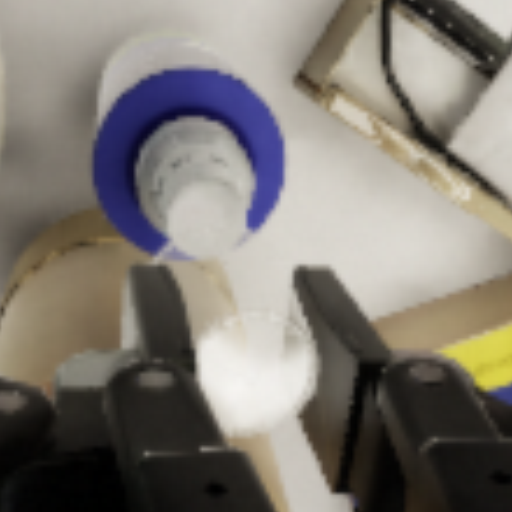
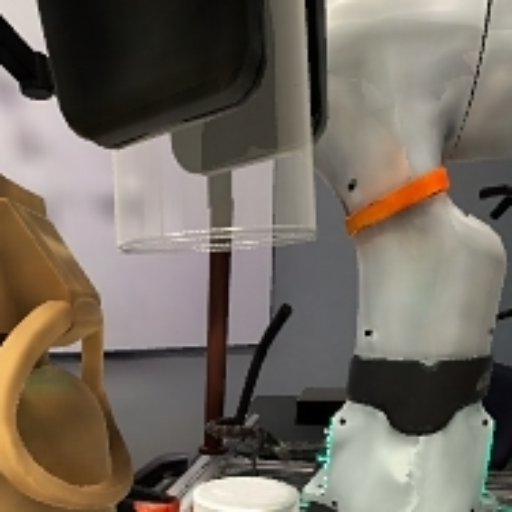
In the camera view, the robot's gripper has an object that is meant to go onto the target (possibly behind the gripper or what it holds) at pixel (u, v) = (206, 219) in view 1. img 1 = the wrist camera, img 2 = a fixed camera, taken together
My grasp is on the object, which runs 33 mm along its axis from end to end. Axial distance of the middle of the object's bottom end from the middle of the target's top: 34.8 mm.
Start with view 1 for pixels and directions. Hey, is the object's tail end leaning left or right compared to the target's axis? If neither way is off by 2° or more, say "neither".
right

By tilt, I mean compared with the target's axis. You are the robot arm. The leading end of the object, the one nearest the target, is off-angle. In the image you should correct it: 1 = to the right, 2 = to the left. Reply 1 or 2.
1

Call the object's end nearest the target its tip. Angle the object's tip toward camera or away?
away

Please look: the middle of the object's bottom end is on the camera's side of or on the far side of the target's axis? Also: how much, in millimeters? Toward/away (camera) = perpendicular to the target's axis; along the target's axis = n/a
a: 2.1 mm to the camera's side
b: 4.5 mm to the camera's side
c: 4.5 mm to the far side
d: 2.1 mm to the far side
c

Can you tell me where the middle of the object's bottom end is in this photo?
[215, 298]

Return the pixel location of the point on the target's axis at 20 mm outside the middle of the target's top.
[214, 247]

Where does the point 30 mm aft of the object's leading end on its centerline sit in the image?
[247, 367]

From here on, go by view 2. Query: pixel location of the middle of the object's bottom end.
[216, 246]

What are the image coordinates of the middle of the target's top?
[245, 491]

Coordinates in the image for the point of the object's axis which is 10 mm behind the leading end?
[211, 155]

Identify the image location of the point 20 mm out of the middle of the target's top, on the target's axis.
[247, 360]

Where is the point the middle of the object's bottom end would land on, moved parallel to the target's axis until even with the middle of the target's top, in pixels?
[219, 486]

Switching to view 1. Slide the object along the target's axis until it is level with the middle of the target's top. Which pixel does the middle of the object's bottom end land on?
[201, 242]
